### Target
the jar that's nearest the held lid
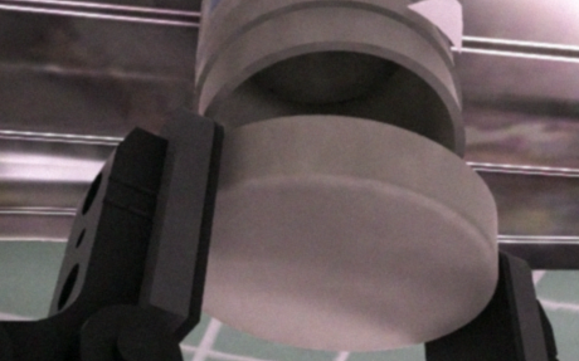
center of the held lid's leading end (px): (334, 218)
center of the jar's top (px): (332, 154)
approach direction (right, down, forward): [-0.07, -0.65, 0.75]
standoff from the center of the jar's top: 10.3 mm
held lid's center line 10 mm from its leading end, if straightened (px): (338, 262)
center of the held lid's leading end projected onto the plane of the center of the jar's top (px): (331, 177)
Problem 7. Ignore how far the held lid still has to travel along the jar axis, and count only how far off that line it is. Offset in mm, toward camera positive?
-5.2 mm
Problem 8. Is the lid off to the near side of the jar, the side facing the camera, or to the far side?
far
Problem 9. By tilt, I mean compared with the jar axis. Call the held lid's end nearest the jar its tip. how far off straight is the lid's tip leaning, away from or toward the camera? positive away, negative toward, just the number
-12°
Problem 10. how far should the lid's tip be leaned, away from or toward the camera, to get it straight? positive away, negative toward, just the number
+12°
